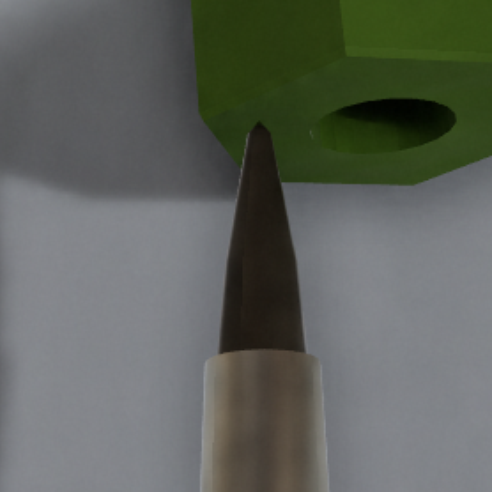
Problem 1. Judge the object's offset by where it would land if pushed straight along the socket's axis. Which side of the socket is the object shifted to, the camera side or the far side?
The camera side, 7 mm.
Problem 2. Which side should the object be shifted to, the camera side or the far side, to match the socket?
The far side, 7 mm.
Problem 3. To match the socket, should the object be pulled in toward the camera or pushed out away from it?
Pushed out
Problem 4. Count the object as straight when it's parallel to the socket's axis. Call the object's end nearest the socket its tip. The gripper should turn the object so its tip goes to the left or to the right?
So the tip goes to the left.
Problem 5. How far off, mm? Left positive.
9 mm
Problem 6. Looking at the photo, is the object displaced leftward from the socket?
Yes
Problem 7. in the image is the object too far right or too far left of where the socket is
too far left
